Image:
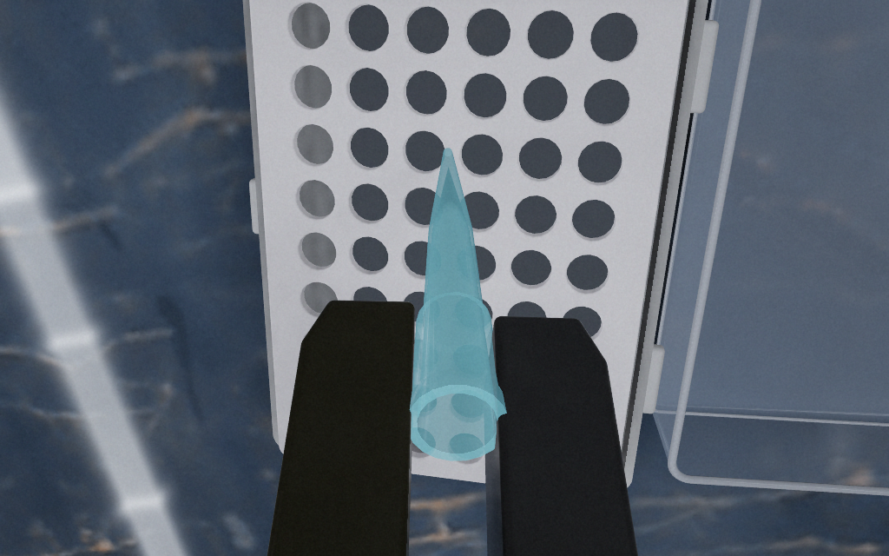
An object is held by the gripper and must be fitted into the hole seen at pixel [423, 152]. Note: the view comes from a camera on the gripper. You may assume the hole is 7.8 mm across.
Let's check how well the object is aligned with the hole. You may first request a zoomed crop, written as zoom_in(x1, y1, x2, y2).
zoom_in(380, 90, 530, 240)
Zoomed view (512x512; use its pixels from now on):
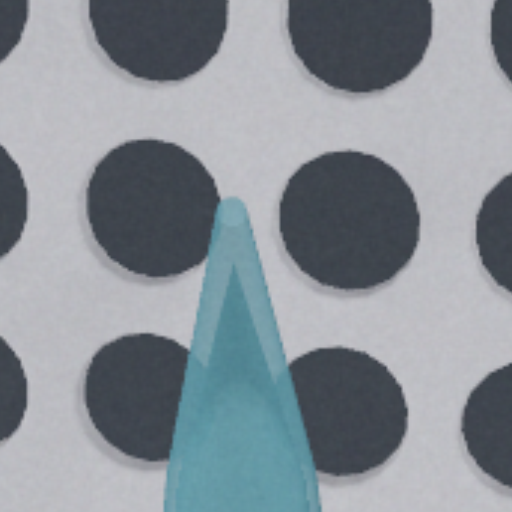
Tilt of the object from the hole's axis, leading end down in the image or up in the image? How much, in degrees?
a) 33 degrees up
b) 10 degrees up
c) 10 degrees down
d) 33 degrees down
b
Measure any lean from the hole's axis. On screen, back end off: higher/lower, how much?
Lower, 10°
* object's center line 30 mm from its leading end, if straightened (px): (114, 347)
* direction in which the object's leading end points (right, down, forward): [-0.01, -0.51, 0.86]
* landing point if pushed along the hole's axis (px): (240, 201)
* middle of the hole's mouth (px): (149, 212)
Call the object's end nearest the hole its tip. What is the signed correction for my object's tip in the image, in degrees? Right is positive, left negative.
10°
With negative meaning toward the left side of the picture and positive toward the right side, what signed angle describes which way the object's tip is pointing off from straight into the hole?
-10°
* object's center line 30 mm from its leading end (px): (241, 472)
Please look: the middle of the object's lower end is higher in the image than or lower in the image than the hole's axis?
higher
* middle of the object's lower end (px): (231, 211)
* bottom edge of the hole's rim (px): (150, 285)
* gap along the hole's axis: 2.8 mm
